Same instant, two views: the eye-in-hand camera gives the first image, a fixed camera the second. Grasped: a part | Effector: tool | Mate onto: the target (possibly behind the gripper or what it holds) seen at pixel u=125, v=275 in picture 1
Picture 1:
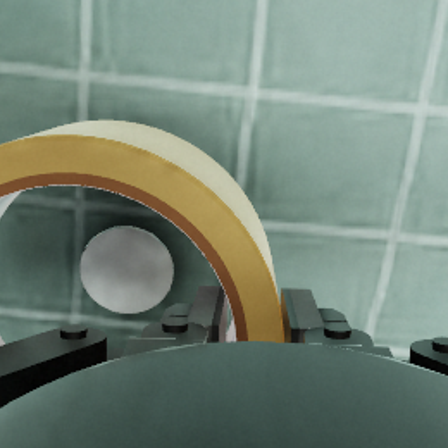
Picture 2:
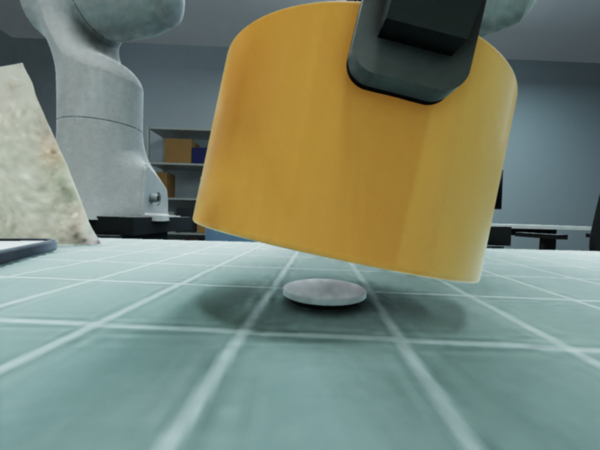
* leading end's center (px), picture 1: [109, 286]
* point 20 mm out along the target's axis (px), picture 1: [118, 304]
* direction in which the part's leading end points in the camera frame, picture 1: [0.09, -0.27, 0.96]
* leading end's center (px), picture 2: [328, 248]
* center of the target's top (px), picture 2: [324, 282]
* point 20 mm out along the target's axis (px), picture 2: [325, 224]
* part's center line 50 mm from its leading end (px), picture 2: [356, 113]
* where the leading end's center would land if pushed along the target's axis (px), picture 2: [327, 280]
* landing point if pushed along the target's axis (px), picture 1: [113, 270]
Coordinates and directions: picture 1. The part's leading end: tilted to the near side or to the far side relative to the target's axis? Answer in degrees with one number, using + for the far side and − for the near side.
10
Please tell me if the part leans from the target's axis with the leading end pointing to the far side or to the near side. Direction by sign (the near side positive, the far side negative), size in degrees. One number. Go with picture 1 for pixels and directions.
-10
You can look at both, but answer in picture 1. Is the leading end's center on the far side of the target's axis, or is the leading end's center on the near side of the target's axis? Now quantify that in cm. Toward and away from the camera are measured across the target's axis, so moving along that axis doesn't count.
near side, 0.1 cm
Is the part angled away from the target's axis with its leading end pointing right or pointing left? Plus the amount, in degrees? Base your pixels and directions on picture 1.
right, 4 deg
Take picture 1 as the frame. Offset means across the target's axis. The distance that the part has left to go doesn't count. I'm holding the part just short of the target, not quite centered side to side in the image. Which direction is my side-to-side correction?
Rightward.
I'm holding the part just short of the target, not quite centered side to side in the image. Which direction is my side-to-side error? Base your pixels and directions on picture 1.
Leftward.
